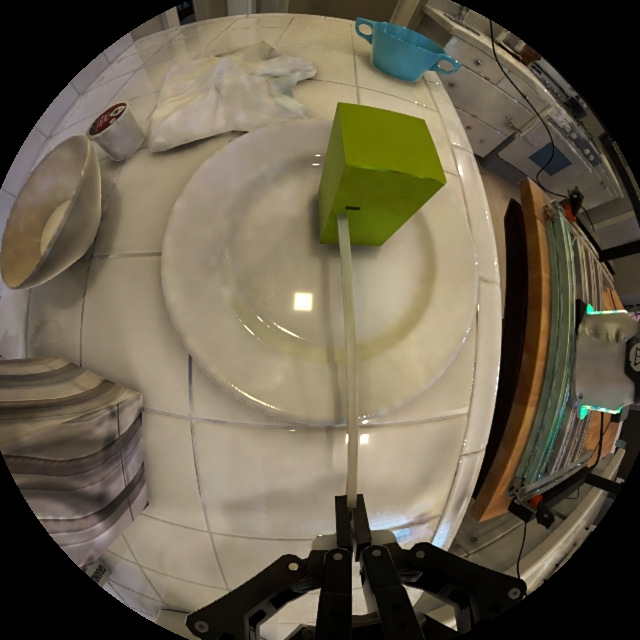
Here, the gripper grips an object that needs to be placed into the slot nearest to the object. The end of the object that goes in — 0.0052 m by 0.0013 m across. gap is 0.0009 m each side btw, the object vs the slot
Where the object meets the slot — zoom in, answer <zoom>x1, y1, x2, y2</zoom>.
<zoom>290, 170, 390, 270</zoom>
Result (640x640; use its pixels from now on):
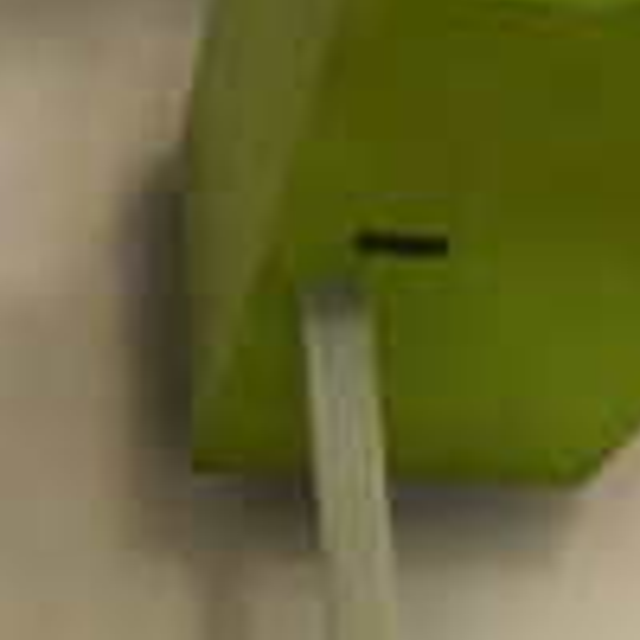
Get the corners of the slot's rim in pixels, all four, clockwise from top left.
[358, 231], [453, 239], [442, 258], [349, 252]
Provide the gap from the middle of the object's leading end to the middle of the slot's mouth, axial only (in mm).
1.3 mm
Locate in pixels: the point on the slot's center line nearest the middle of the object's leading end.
[402, 260]
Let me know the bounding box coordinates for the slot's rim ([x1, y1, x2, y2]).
[349, 231, 453, 258]
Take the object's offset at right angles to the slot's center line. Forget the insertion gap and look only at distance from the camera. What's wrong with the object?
Too far from the camera.
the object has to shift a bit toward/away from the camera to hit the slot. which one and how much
toward, 3.4 mm
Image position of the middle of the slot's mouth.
[401, 245]
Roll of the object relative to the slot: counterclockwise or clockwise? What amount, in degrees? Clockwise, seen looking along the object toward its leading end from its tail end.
Hard to tell from this view: somewhere between 2.0 degrees counterclockwise and 44.0 degrees counterclockwise. A closer look or another angle would help.
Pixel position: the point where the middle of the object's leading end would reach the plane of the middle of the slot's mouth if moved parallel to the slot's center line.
[332, 271]
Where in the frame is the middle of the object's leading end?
[333, 286]
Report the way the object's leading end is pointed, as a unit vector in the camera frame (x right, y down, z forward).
[-0.04, -1.00, 0.04]
